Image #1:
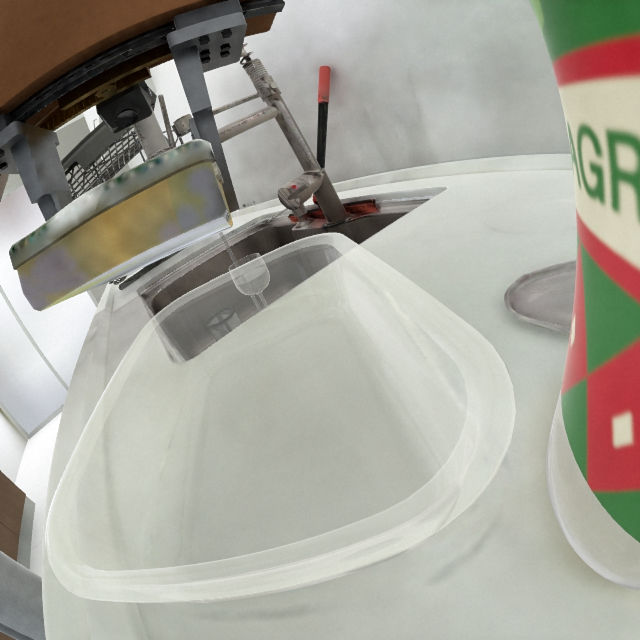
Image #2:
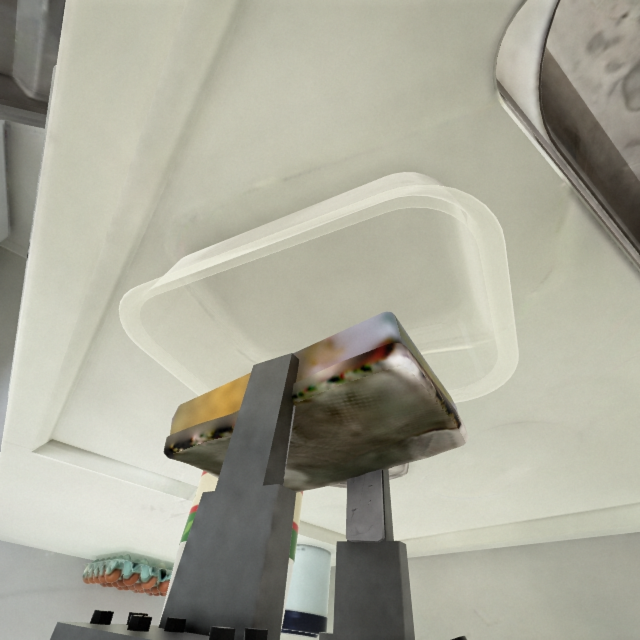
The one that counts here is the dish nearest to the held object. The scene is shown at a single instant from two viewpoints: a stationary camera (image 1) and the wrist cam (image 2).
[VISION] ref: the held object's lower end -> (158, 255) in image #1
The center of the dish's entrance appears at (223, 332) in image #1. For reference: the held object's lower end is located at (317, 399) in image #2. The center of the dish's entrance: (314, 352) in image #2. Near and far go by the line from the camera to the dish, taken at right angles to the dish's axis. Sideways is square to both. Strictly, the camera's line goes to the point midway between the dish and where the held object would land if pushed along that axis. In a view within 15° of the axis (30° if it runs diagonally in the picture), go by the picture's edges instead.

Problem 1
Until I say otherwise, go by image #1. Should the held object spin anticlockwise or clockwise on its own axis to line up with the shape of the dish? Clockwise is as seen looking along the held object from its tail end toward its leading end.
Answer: Clockwise
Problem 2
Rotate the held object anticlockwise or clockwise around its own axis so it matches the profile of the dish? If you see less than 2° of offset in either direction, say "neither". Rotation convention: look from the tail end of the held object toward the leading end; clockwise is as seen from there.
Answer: Clockwise
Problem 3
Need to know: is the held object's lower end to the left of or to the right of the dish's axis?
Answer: Left
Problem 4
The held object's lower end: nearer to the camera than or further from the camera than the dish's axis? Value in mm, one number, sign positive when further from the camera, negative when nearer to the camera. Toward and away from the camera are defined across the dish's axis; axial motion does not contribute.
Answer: 15
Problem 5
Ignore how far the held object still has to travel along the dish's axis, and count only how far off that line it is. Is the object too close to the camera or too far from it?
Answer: Too far
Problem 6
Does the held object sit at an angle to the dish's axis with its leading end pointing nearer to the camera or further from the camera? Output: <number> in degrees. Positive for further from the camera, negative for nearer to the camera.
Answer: -7
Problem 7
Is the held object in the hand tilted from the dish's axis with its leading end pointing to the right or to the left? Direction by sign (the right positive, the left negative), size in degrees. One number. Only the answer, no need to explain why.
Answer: -6
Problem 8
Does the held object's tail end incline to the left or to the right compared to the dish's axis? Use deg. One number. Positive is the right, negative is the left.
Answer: 6
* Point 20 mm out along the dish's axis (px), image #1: (197, 287)
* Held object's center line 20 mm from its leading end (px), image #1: (140, 208)
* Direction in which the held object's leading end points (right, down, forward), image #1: [0.32, 0.89, 0.33]
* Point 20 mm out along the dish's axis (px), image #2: (309, 386)
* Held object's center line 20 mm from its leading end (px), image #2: (320, 448)
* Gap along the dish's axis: 36 mm
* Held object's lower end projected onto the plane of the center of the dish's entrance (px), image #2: (326, 333)
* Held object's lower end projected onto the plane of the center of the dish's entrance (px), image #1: (202, 330)
